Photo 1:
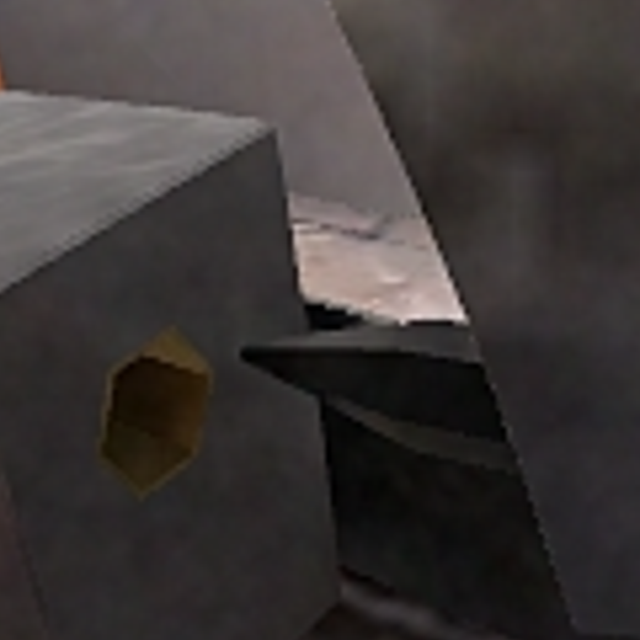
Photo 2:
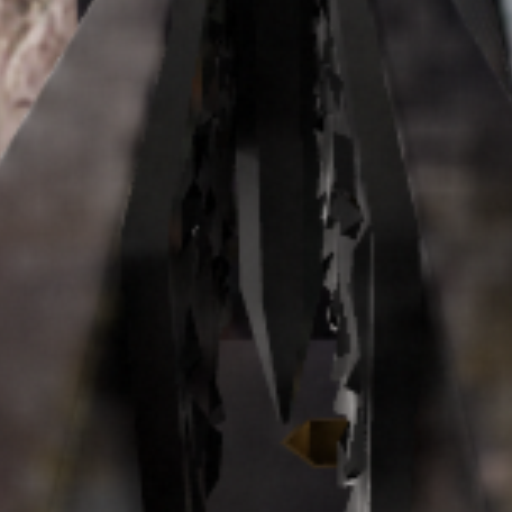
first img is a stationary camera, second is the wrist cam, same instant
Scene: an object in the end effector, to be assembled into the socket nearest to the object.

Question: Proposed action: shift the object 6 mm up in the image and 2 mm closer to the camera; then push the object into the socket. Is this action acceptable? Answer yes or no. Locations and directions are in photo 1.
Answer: No. That move goes the wrong way. Swing the object's rear end 6° down in the image, pivoting on its leading end. Shift the object 6 mm down in the image and 2 mm closer to the camera. Then push it straight in.
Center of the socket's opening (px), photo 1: [157, 414]
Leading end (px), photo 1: [243, 352]
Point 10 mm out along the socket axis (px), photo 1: [274, 457]
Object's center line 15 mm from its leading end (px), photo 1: [440, 387]
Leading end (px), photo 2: [284, 421]
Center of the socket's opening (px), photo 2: [337, 441]
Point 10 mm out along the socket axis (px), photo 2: [339, 344]
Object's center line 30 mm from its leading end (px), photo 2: [277, 121]
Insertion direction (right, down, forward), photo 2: [-0.02, 1.00, 0.08]
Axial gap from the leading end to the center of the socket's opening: 3 mm
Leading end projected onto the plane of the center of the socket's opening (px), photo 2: [284, 454]
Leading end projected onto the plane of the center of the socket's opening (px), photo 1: [205, 340]
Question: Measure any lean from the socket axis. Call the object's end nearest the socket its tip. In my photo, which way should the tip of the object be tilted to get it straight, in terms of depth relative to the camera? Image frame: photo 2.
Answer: Toward the camera
